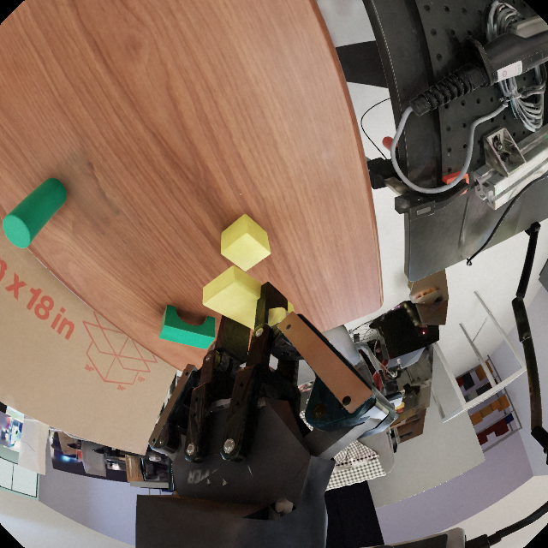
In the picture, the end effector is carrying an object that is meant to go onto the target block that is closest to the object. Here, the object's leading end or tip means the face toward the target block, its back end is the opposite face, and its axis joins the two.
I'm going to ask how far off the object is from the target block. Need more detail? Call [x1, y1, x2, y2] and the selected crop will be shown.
[160, 210, 310, 360]
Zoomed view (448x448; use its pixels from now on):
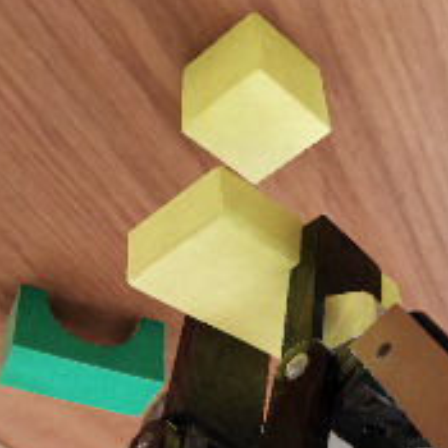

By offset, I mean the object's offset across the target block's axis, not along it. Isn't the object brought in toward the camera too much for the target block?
No

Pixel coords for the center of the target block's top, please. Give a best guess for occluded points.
[257, 131]

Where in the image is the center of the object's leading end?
[270, 258]

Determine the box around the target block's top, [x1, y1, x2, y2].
[178, 67, 333, 188]

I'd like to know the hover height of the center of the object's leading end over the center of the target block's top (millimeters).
42 mm

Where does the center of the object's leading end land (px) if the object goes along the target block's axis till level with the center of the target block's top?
[258, 139]
